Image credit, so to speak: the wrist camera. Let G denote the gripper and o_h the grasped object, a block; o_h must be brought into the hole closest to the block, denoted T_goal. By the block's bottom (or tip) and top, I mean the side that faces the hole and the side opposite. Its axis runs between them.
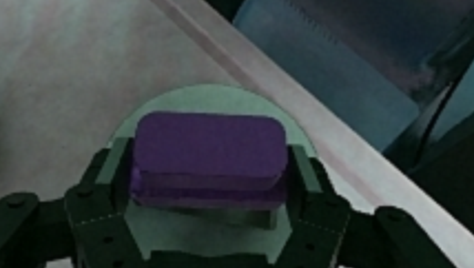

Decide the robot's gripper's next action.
Roll the block 8° clockwise, as seen from its top. Shift the block 2.0 mm to the right and 1.7 mm nearer to the camera. Then guide it straight in.

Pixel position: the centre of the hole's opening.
(211, 183)

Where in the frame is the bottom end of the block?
(208, 172)

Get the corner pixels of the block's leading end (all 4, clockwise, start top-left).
(141, 136), (277, 142), (279, 210), (133, 205)

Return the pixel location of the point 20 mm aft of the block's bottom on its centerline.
(210, 158)

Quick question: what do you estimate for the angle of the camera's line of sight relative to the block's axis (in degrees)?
16

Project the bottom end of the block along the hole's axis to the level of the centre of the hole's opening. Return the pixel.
(208, 179)

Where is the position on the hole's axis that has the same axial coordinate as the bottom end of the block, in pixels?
(212, 177)
